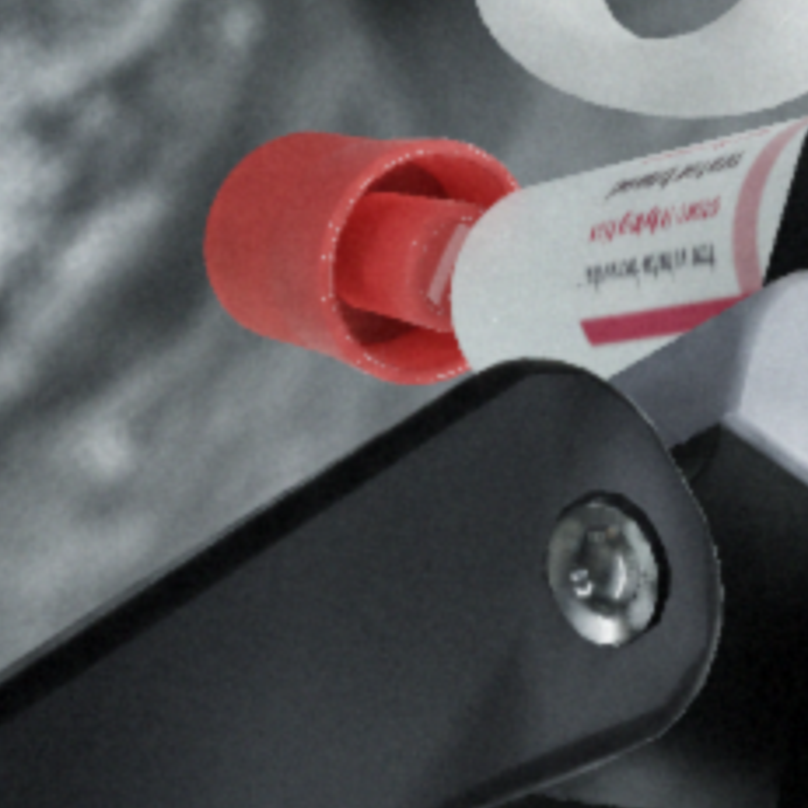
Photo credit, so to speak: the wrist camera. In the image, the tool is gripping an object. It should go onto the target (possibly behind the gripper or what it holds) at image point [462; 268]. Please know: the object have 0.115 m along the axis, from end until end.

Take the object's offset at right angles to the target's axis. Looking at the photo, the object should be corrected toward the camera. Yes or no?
Yes
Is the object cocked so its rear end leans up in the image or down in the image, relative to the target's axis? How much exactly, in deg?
10° up
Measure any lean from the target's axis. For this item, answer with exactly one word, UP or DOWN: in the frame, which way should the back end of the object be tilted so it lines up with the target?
DOWN
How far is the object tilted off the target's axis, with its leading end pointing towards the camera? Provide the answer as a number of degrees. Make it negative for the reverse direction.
-5
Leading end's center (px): [549, 297]
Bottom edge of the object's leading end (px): [530, 411]
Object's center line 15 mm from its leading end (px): [649, 279]
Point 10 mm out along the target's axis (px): [531, 282]
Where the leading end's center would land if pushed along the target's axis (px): [521, 291]
